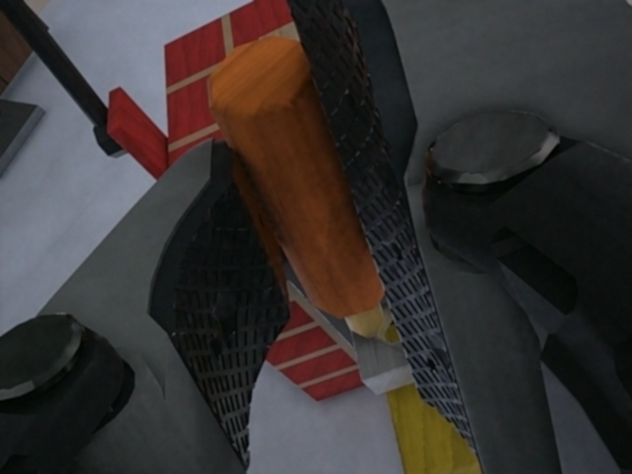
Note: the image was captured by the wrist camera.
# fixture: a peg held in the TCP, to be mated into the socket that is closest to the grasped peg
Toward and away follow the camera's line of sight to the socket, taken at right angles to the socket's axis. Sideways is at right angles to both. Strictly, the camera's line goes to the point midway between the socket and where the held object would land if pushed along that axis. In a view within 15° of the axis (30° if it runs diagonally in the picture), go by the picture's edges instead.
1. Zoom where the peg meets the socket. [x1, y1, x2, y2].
[250, 210, 480, 440]
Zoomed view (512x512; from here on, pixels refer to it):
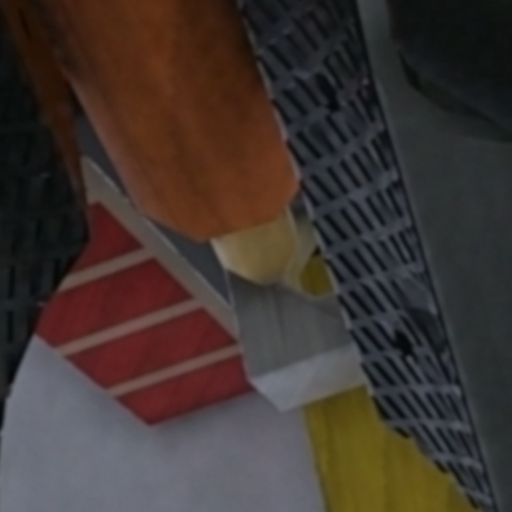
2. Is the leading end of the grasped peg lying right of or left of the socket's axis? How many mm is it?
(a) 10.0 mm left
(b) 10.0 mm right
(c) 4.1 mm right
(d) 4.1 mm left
d
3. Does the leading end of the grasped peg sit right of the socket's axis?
no
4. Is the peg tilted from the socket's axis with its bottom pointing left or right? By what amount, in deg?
left, 9.5°
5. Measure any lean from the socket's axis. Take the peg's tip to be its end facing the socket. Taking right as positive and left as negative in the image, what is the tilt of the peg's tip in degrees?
-9.5°
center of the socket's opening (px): [319, 246]
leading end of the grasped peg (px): [269, 267]
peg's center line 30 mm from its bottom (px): [169, 36]
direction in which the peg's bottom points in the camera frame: [0.27, 0.59, 0.76]
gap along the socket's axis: 0.6 mm
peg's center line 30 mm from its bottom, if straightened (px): [104, 78]
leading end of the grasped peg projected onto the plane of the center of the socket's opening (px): [271, 270]
